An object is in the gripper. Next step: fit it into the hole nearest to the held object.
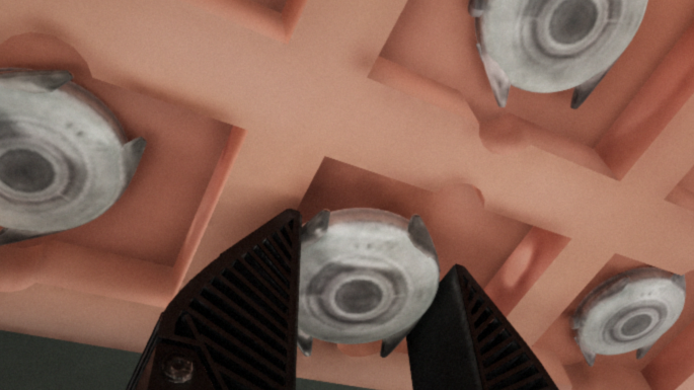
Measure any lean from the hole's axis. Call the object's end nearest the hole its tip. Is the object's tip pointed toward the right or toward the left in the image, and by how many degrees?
Toward the right, 4.7°
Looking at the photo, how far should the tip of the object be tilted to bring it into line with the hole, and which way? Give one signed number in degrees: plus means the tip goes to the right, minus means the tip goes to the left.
-4.7°
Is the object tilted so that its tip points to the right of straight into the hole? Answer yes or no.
yes
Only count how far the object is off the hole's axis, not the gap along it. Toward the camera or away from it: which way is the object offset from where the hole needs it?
Toward
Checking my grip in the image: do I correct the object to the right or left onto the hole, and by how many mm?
Right, 13.1 mm
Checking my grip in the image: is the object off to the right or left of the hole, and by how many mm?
Left, 13.1 mm
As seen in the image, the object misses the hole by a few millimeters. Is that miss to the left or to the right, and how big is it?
To the left, 13.1 mm
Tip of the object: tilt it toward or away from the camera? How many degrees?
Toward, 3.6°
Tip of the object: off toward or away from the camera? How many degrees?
Away, 3.6°
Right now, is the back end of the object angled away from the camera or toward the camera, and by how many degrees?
Toward the camera, 3.6 degrees
